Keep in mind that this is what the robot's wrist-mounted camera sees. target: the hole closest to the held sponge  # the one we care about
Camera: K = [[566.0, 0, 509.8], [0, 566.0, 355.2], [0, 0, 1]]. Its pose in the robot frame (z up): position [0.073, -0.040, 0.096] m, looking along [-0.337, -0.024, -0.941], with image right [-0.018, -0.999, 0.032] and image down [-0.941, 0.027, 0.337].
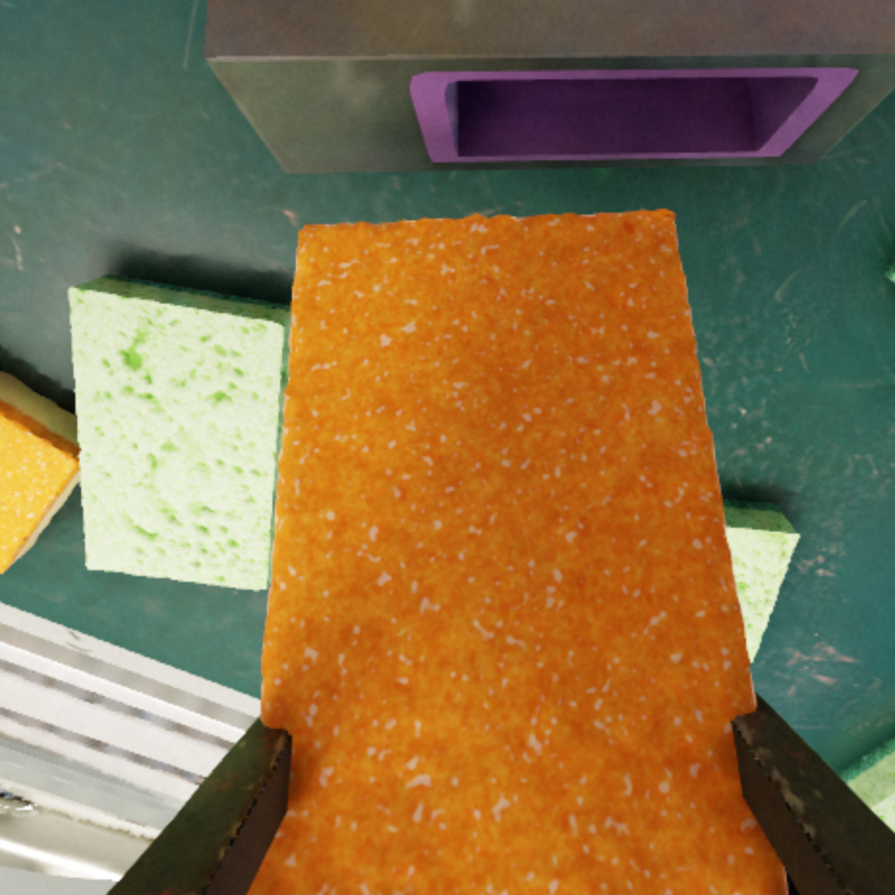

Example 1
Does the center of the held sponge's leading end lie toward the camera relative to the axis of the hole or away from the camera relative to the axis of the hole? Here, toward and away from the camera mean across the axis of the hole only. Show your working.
Leading end at [488, 240], hole at [620, 120]
Gap along the axis ≈ 29.8 mm
Pushed straight in, it lands at [484, 106]
Its miss has a component of 26.7 px toward the camera
Scale that way ≈ 2.86 px/mm
Offset = 26.7 / 2.86 = 9.3 mm
Answer: Toward

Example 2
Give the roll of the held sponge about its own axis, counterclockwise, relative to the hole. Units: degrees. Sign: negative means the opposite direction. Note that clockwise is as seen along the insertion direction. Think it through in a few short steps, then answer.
Across its leading end, its midline runs from [314, 247] to [658, 233]
Matched to the hole, that would run from [314, 246] to [658, 234]
So it's rolled about 1° counterclockwise
Answer: 1

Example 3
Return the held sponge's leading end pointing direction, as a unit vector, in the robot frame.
[0.78, 0.02, -0.63]

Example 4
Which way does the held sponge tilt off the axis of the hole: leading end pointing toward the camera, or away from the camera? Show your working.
If it were straight, the held sponge would be seen about 67° from end-on
It's seen about 59° from end-on
Its rear end leans 67 - 59 = 8° toward the camera, so its leading end points away from the camera
Answer: Away

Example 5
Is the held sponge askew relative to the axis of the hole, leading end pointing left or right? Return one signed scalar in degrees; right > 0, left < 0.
-2

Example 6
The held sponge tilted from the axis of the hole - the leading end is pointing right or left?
Left

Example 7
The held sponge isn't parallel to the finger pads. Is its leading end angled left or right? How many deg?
0 deg

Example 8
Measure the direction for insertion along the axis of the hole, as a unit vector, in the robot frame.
[0.86, 0.00, -0.52]

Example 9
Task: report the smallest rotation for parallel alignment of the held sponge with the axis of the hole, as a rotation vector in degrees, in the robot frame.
[0, -8, -1]

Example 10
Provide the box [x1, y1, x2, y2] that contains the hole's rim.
[443, 75, 823, 156]

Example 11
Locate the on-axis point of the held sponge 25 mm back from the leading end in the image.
[493, 360]

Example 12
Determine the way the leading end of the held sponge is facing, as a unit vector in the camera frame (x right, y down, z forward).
[-0.05, -0.94, 0.33]

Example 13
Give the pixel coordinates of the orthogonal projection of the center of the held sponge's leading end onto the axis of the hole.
[630, 248]

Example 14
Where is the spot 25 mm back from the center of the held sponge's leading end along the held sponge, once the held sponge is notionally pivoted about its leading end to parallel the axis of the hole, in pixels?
[491, 364]
